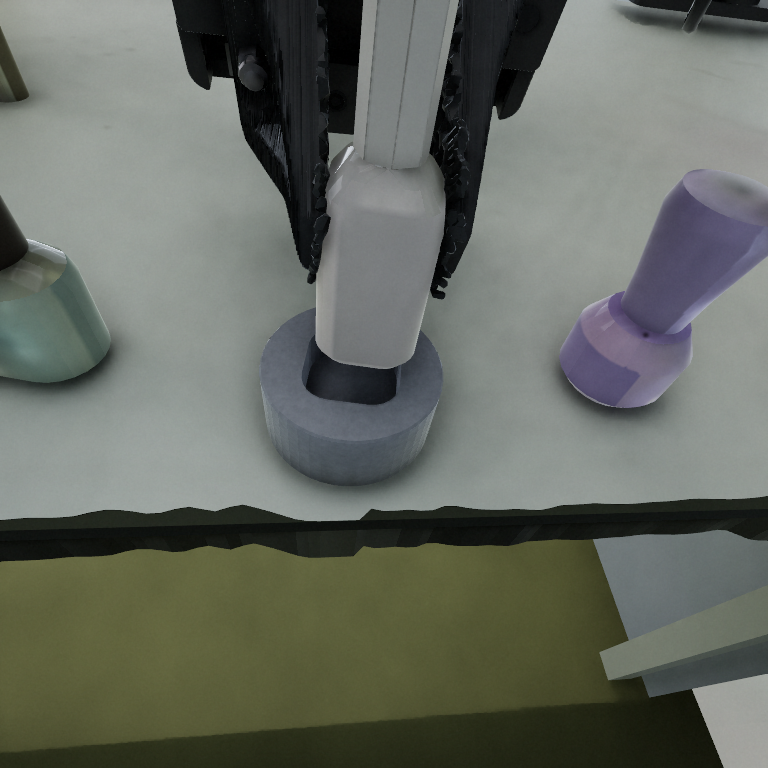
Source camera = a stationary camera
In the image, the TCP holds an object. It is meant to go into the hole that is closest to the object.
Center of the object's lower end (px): [366, 336]
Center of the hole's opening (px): [353, 363]
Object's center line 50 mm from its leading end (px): [397, 98]
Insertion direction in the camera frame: [-0.11, 0.62, 0.77]
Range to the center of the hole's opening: 11.4 cm
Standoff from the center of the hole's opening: 8.3 mm
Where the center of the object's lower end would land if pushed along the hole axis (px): [363, 360]
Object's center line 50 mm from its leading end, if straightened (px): [393, 99]
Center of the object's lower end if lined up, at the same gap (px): [355, 339]
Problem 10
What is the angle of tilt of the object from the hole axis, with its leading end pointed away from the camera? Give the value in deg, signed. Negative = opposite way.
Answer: 0
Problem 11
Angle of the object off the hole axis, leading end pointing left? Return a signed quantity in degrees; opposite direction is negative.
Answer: 1
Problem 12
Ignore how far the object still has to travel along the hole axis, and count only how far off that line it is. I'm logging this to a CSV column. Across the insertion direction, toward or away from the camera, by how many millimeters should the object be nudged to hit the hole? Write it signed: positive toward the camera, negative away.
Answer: 1.5
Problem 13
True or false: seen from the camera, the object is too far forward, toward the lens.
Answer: False
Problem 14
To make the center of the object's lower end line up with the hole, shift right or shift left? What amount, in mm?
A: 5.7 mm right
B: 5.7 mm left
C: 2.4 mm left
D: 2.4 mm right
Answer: C
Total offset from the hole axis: 2.9 mm
